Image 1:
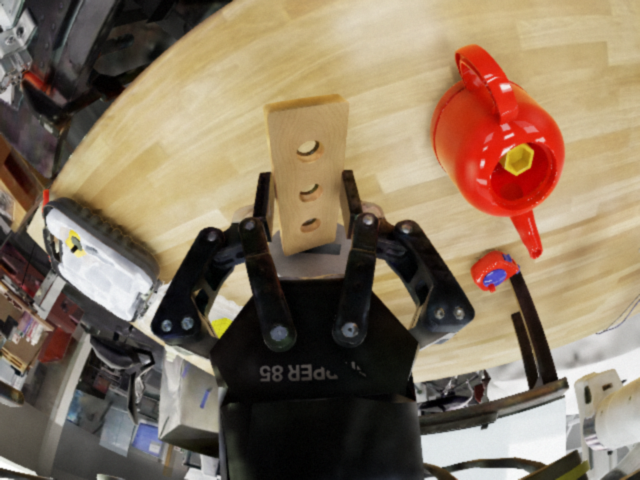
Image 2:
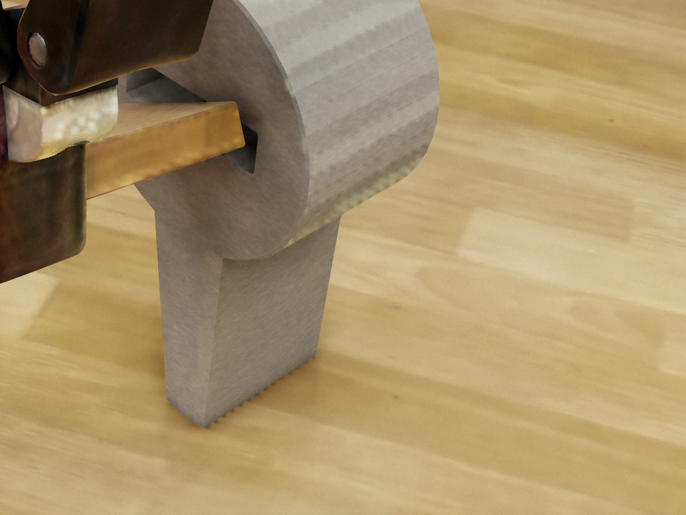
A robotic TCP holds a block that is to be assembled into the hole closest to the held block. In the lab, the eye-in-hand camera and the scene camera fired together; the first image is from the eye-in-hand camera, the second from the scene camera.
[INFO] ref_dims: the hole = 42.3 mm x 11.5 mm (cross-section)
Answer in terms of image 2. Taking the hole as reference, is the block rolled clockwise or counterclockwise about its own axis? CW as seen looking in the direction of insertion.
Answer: counterclockwise
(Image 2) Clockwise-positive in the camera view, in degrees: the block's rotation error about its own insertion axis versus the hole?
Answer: -27°
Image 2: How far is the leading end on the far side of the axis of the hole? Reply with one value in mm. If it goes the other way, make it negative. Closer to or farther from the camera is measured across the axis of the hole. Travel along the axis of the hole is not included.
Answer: -2.8
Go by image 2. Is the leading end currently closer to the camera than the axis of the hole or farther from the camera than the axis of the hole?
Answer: closer
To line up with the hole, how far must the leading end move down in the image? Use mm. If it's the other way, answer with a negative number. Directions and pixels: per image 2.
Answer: -1.4
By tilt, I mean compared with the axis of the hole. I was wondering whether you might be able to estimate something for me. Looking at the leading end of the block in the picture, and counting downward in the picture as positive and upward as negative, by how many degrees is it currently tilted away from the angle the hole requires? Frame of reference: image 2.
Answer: +7°
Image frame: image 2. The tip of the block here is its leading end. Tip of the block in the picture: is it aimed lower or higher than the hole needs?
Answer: lower
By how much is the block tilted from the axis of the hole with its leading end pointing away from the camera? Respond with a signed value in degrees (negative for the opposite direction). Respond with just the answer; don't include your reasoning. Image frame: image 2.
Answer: +4
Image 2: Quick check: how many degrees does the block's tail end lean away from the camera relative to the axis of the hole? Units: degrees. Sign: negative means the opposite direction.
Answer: -4
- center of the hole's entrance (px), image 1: [313, 247]
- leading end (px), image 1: [309, 244]
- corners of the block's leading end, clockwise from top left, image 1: [282, 247], [330, 232], [335, 241], [286, 257]
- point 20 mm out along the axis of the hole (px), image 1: [313, 228]
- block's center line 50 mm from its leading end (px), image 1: [308, 197]
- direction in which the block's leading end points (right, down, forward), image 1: [-0.02, 0.60, 0.80]
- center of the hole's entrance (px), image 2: [189, 112]
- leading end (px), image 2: [184, 122]
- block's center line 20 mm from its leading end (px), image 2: [111, 145]
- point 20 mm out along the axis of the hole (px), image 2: [118, 146]
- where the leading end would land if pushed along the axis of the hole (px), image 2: [198, 115]
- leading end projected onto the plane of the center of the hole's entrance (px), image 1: [309, 248]
